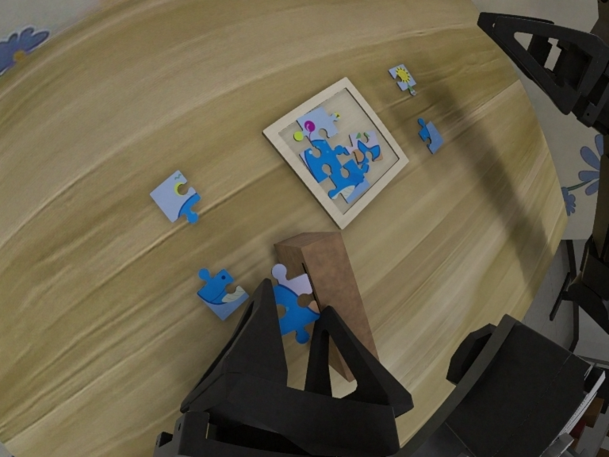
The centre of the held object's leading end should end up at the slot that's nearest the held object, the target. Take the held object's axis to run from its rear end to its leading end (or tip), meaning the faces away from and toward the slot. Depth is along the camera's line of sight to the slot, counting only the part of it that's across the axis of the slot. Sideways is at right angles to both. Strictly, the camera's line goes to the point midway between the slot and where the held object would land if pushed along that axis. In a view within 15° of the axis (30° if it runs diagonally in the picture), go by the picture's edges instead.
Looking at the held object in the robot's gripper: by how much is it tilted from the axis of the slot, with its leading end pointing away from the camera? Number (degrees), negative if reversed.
1
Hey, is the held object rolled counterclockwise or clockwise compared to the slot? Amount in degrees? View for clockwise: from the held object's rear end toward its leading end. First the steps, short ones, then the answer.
Across its leading end, its midline runs from (305, 272) to (320, 317)
Matched to the slot, that would run from (305, 272) to (320, 317)
So it's rolled about 0°
Final answer: 0°
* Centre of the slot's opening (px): (316, 301)
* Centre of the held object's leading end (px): (313, 295)
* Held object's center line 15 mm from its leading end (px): (291, 305)
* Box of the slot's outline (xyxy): [301, 262, 329, 337]
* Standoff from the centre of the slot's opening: 2.9 mm
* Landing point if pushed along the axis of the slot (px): (317, 293)
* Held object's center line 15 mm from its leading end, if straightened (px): (291, 305)
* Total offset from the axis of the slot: 11.0 mm
